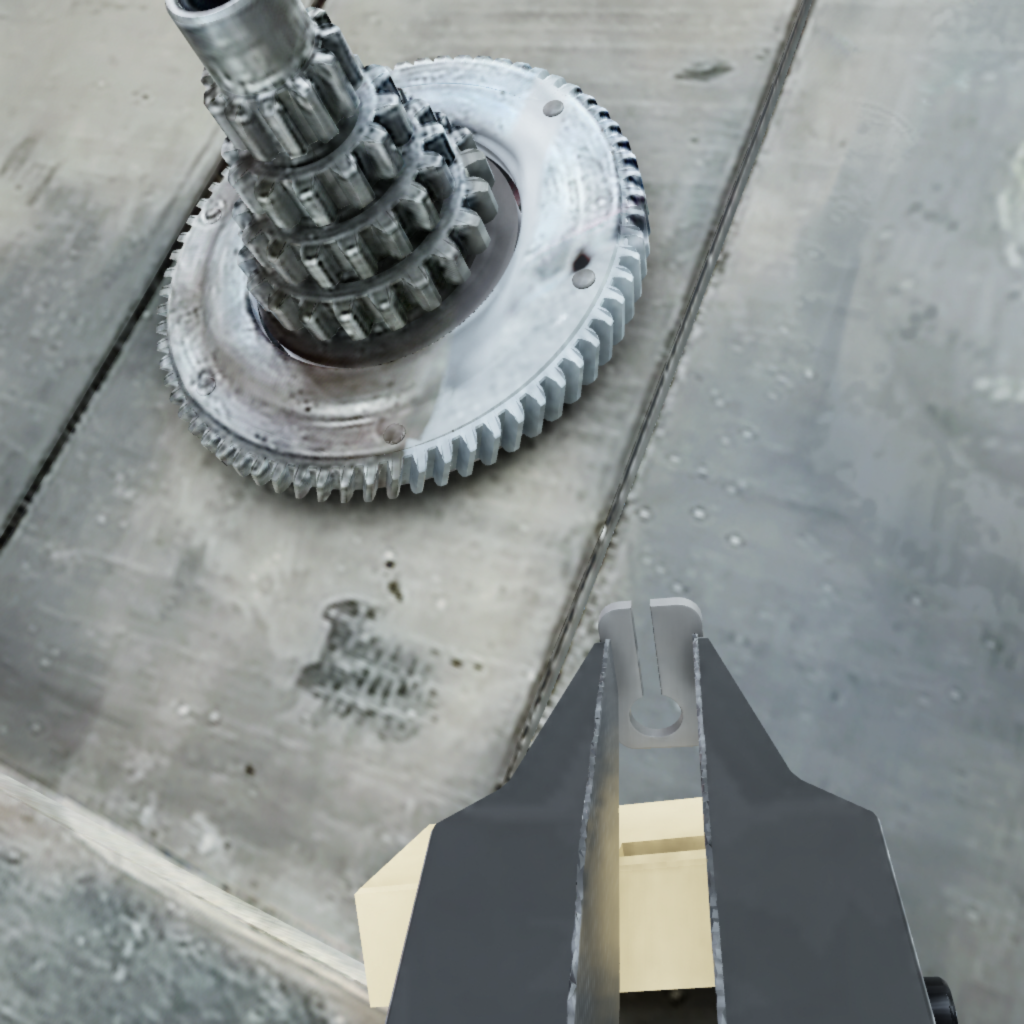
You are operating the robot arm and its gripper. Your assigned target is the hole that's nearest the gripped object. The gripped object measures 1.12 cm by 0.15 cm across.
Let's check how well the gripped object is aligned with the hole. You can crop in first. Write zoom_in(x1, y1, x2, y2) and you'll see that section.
zoom_in(470, 510, 860, 900)
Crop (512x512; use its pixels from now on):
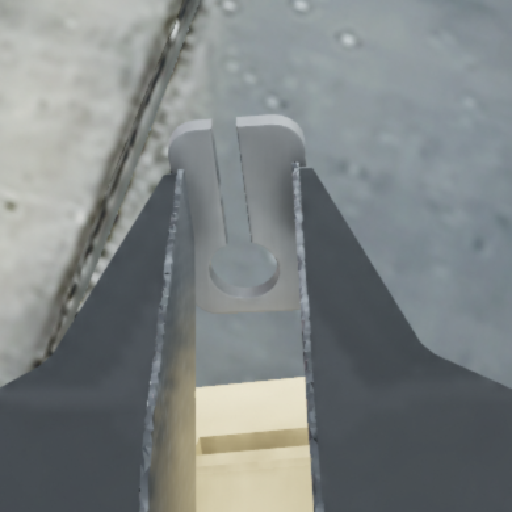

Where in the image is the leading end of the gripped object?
[256, 308]

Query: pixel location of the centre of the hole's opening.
[281, 438]

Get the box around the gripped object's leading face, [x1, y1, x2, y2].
[195, 299, 319, 316]

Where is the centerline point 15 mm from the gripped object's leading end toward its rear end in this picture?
[237, 163]

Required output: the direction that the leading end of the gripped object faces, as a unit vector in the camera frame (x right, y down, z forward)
[0.17, 0.90, 0.41]

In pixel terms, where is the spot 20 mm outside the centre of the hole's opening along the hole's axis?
[244, 208]

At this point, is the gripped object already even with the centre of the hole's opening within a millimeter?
no

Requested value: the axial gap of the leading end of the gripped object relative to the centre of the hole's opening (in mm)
11.3 mm

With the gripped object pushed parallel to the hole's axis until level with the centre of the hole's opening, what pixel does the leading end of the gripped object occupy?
[277, 437]

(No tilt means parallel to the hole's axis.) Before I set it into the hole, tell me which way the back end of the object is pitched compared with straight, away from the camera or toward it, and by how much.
Toward the camera by 27.9°

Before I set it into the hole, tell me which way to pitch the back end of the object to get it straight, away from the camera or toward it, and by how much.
Away from the camera by 27.9°

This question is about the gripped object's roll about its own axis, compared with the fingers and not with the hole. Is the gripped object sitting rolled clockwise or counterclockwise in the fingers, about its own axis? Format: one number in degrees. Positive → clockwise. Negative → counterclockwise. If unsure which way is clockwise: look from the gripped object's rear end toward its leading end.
0.7

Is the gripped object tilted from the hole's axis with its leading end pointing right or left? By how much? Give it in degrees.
left, 1.4 deg

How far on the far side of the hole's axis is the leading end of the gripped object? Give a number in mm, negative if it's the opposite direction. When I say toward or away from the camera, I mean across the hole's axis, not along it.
0.4
